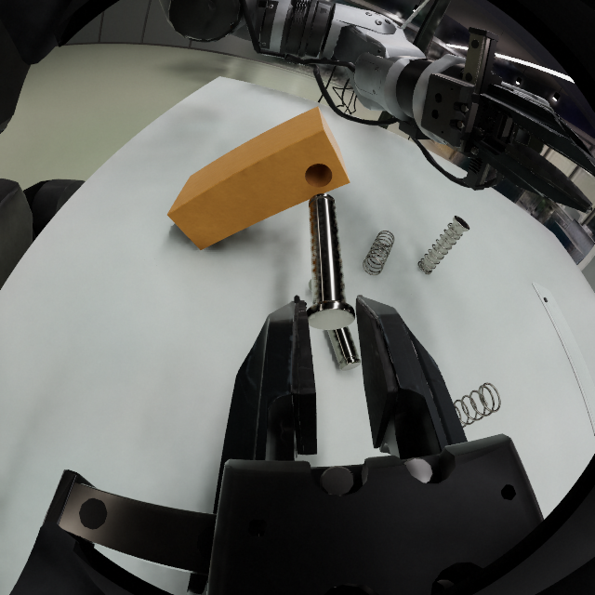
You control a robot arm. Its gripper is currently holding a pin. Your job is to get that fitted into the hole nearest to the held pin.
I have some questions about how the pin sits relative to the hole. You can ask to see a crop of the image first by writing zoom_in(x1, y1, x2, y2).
zoom_in(250, 110, 420, 280)
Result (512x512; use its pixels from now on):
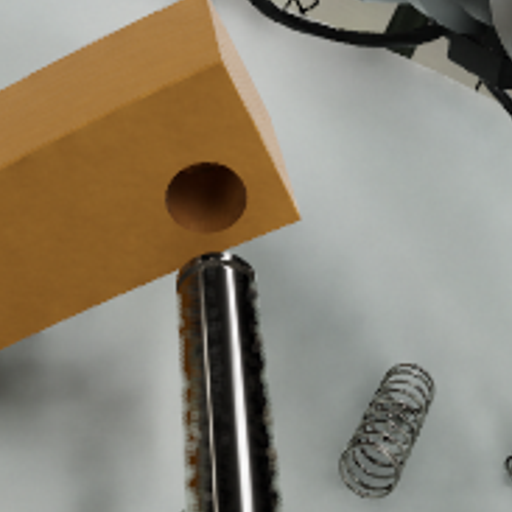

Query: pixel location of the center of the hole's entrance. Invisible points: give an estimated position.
(206, 198)

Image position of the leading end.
(215, 279)

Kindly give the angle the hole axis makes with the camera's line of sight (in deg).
27

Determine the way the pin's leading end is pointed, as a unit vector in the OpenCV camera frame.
[-0.01, -0.87, 0.49]

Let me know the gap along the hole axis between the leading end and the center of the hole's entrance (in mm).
23

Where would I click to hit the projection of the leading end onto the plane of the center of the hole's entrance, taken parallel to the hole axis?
(208, 210)

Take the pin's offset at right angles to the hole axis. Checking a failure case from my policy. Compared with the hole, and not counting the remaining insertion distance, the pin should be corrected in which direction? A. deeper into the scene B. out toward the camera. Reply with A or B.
B

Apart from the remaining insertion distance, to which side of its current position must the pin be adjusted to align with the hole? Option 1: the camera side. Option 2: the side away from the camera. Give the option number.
1

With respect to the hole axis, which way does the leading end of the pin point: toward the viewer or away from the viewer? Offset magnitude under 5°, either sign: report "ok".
toward

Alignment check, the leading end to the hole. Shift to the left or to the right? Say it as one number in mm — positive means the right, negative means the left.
0
